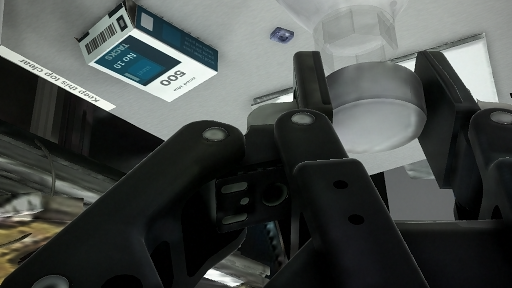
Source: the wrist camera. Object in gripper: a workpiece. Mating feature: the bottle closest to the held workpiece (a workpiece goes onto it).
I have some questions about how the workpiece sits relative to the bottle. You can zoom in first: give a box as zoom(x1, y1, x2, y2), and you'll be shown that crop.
zoom(270, 0, 470, 200)
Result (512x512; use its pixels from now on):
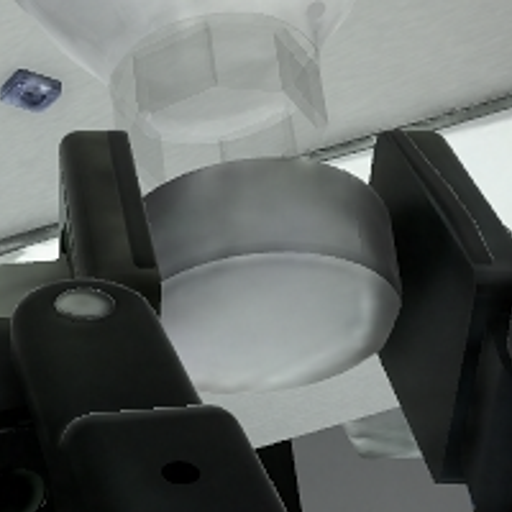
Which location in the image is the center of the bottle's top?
(221, 142)
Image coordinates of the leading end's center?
(248, 235)
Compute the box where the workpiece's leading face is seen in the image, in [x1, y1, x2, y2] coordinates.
[111, 152, 389, 307]
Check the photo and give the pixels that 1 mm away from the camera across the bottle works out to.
4.9
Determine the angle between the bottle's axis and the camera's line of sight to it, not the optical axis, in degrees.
55 degrees
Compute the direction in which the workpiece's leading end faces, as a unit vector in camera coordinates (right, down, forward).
[0.00, -0.87, 0.49]
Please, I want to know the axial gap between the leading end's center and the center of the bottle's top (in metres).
0.017 m
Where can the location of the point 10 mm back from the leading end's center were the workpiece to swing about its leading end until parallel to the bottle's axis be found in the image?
(259, 316)
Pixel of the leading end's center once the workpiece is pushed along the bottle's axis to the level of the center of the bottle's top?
(232, 110)
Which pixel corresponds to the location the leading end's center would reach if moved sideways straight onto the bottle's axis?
(237, 264)
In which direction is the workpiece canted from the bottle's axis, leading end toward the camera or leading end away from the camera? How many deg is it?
away, 2 degrees
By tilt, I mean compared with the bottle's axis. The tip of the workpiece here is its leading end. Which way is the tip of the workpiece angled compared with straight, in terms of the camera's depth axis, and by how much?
Away from the camera, 2°
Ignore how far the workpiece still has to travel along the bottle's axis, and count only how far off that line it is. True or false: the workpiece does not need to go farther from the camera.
False
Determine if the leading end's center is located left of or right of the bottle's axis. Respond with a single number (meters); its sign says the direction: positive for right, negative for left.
0.002
